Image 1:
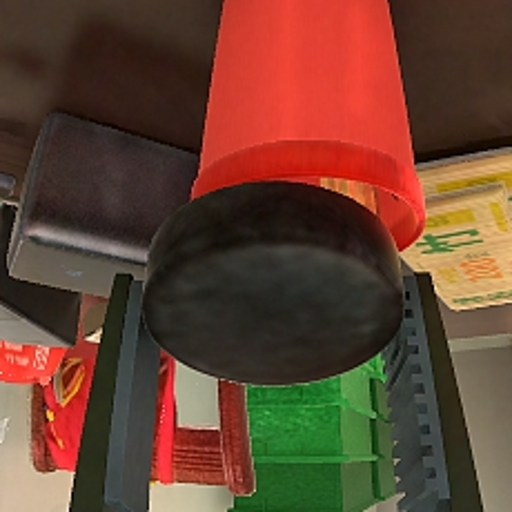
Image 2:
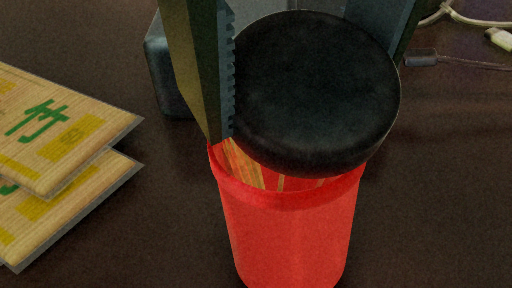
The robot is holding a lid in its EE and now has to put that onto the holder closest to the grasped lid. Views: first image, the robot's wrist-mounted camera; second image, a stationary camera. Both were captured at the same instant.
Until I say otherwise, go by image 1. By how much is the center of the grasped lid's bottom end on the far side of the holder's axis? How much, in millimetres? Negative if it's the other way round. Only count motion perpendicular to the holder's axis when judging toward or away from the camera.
0.6
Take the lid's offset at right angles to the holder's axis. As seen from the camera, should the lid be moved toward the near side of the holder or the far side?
near
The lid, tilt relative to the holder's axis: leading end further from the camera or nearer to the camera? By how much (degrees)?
Further, 20°
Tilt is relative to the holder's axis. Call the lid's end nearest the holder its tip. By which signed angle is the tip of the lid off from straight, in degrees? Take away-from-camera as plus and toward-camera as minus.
+20°
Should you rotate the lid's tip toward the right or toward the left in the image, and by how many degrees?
Toward the right, 2°
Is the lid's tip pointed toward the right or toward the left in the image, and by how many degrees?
Toward the left, 2°
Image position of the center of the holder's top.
(307, 232)
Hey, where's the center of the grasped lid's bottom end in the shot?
(273, 276)
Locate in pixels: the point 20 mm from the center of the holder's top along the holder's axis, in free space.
(308, 324)
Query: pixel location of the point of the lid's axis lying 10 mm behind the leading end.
(273, 316)
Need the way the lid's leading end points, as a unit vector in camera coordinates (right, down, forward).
[-0.04, -0.73, 0.69]
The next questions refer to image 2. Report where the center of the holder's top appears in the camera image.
(286, 133)
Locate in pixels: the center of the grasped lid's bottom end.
(304, 100)
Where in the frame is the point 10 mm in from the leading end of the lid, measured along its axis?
(311, 80)
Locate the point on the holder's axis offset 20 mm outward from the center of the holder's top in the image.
(285, 81)
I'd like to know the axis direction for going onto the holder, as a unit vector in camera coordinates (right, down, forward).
[0.06, 0.72, 0.69]
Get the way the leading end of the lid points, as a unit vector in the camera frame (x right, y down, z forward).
[-0.09, 0.47, 0.88]
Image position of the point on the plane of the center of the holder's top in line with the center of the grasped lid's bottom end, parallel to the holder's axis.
(304, 124)
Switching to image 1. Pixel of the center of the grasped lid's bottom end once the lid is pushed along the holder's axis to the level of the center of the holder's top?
(274, 233)
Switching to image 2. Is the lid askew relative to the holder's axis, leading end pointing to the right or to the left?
Left
